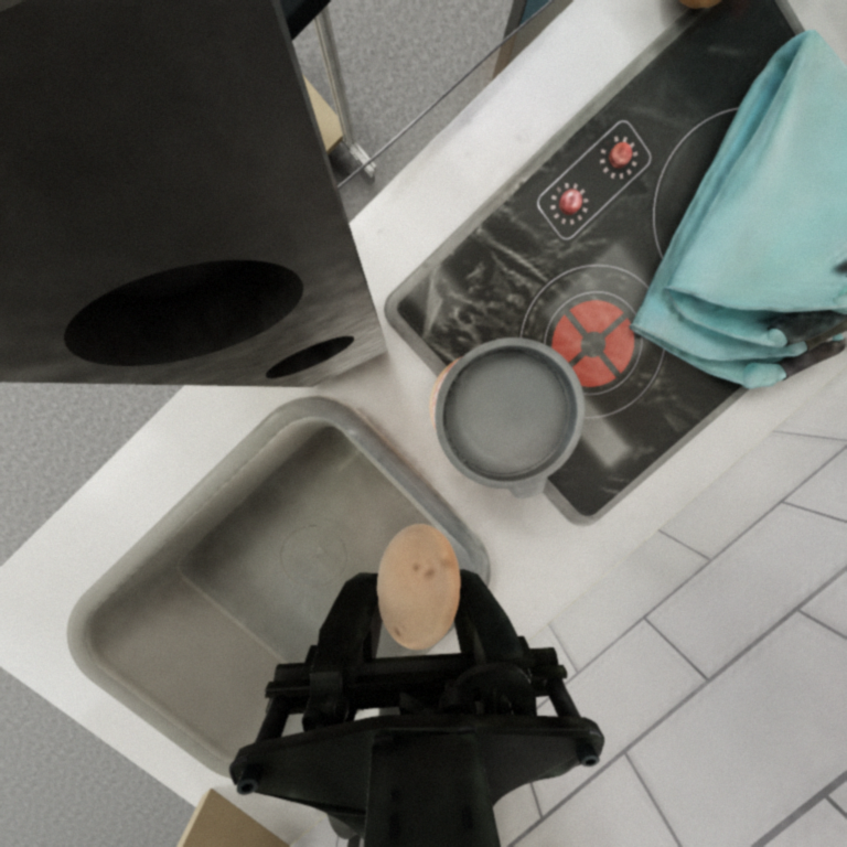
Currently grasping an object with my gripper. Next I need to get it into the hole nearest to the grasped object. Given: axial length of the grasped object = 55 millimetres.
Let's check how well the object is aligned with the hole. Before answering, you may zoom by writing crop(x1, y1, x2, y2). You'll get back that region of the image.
crop(200, 310, 650, 760)
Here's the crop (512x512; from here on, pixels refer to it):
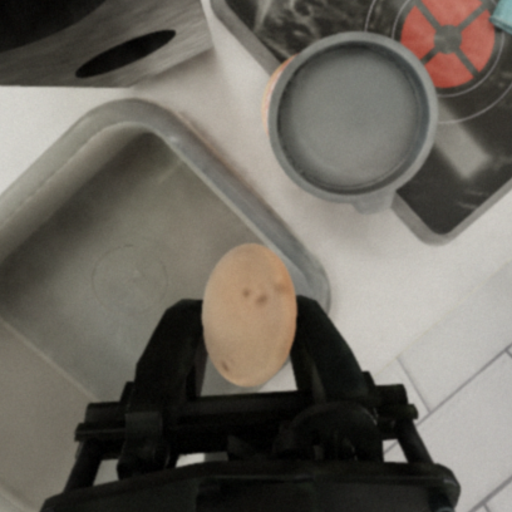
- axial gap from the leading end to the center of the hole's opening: 81 mm
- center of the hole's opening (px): (127, 54)

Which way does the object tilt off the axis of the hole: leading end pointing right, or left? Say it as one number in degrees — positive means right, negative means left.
27

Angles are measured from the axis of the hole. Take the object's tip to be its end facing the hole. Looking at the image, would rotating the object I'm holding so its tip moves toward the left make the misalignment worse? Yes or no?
No
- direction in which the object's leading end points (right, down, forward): [0.04, -0.99, -0.15]

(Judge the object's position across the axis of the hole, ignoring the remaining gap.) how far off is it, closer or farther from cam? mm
farther, 10 mm

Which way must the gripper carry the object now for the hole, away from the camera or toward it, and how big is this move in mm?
Toward the camera, 10 mm.
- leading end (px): (251, 247)
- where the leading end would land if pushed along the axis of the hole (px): (150, 51)
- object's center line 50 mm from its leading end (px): (247, 363)
